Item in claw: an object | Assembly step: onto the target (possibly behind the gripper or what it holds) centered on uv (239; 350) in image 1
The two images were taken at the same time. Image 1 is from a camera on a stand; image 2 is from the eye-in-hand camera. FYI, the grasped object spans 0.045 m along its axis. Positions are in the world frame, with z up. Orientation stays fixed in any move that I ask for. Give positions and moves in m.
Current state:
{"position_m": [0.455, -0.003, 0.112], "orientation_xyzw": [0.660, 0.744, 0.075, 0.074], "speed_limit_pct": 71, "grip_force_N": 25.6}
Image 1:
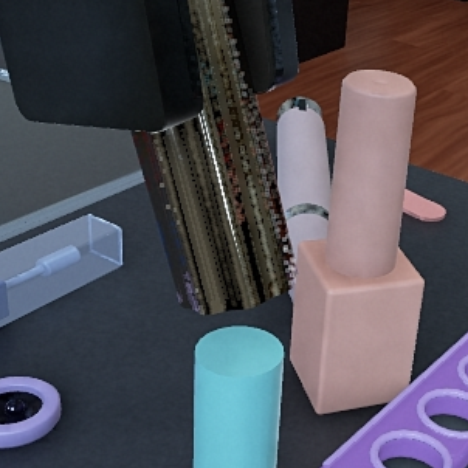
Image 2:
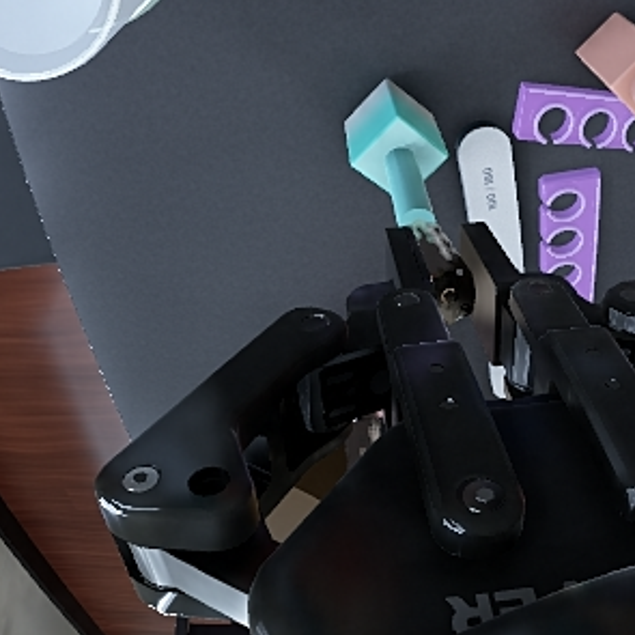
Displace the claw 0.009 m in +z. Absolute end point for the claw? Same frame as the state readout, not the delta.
[0.455, -0.003, 0.121]
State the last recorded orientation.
[0.660, 0.744, 0.075, 0.074]
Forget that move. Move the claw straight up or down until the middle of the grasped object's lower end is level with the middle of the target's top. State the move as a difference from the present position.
[0.000, 0.000, -0.010]
